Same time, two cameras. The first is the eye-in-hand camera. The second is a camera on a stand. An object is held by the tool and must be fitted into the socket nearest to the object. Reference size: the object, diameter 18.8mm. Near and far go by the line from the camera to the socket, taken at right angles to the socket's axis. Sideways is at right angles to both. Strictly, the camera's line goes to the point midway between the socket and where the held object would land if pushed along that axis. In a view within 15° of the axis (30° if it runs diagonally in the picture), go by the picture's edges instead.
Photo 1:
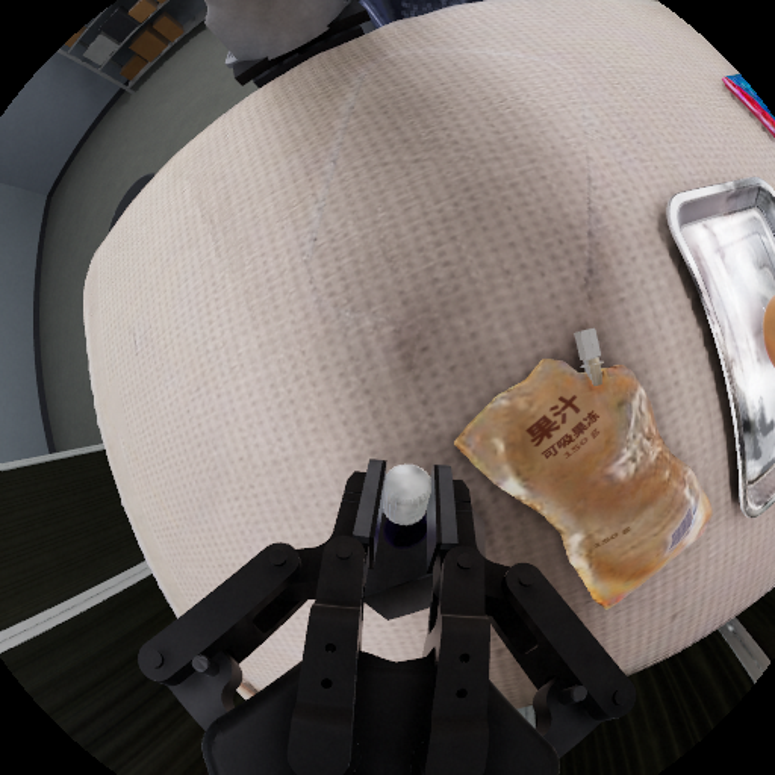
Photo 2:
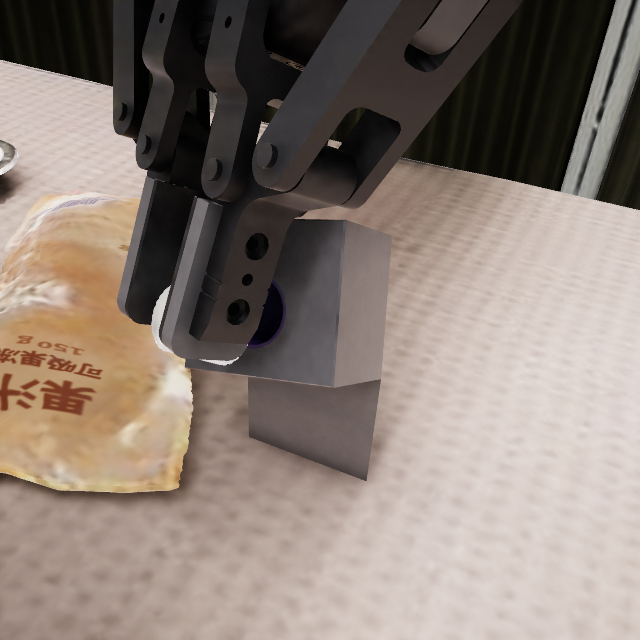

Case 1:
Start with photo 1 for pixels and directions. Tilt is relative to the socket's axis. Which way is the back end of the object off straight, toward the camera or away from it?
Toward the camera, by 15°.
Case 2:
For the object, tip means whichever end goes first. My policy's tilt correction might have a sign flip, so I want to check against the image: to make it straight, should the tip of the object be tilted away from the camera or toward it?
The tip should be tilted toward the camera.
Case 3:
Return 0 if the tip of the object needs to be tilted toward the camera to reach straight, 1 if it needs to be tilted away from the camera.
0
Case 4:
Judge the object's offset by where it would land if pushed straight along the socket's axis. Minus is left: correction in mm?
-3.7 mm
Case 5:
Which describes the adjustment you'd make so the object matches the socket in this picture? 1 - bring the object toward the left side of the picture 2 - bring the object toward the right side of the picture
1
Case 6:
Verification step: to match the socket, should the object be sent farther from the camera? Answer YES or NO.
NO
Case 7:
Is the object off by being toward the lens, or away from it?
Away from the lens, 5.7 mm.
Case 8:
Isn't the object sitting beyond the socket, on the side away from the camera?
Yes
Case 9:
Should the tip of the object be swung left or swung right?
It should be swung right.
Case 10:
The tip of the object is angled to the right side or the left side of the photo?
It is angled to the left side.
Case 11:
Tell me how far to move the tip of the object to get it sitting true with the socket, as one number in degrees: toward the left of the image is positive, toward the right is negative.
-16°
